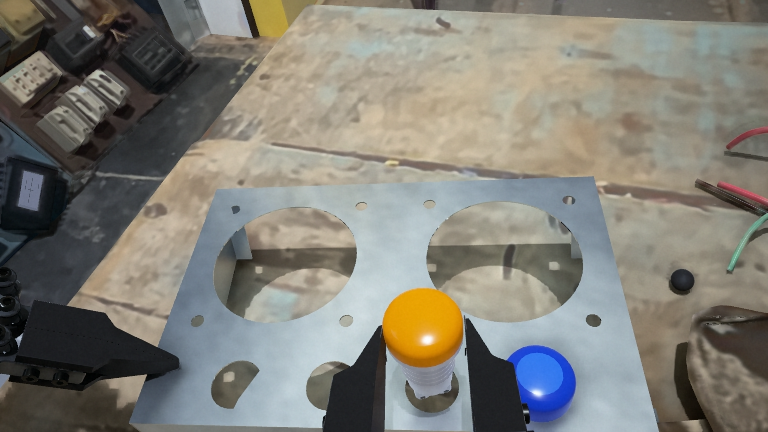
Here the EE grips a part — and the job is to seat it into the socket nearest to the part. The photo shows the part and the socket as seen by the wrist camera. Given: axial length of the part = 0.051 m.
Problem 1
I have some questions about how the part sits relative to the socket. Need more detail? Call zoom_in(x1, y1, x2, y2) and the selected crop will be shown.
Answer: zoom_in(340, 282, 490, 432)
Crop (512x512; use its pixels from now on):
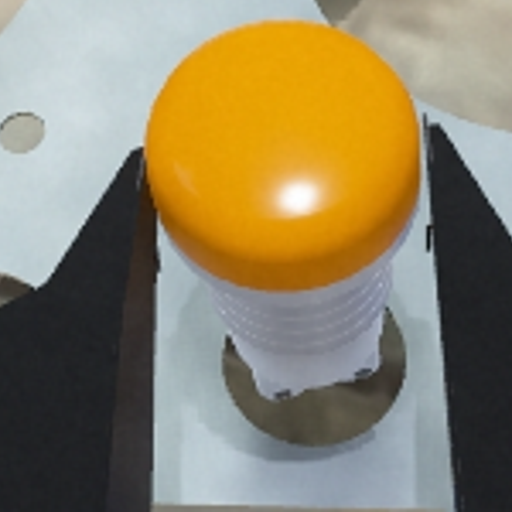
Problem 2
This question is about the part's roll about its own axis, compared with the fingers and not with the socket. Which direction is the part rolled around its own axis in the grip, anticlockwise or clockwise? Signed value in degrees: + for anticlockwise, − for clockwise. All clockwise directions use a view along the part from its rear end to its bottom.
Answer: 13
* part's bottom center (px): [310, 348]
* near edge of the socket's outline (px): [324, 446]
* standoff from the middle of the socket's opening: 2.6 mm
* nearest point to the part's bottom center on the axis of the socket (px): [312, 346]
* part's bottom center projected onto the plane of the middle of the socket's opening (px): [311, 358]
